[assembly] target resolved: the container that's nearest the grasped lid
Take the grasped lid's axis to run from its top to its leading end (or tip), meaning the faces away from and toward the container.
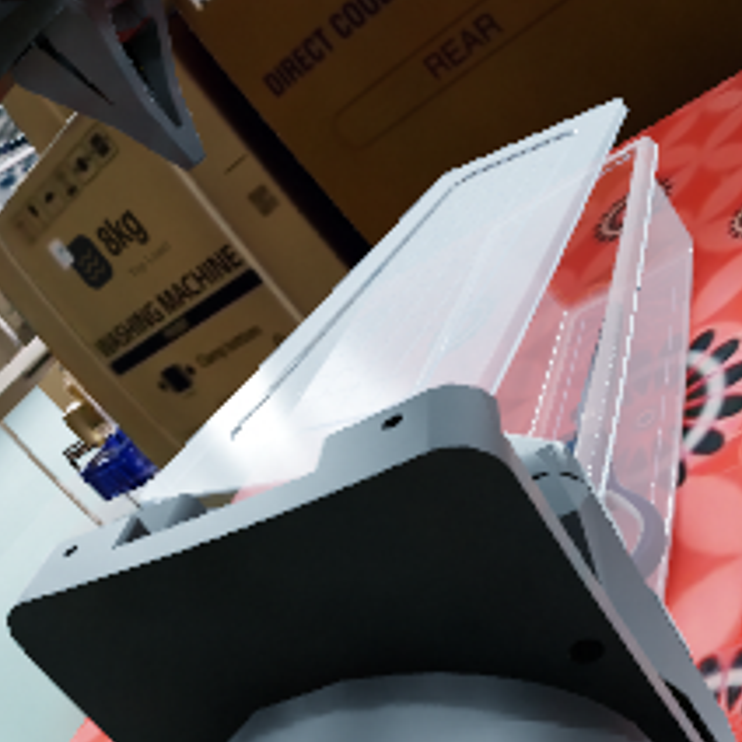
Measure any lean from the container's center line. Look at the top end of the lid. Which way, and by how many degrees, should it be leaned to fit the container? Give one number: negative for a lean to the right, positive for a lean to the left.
+10.8°
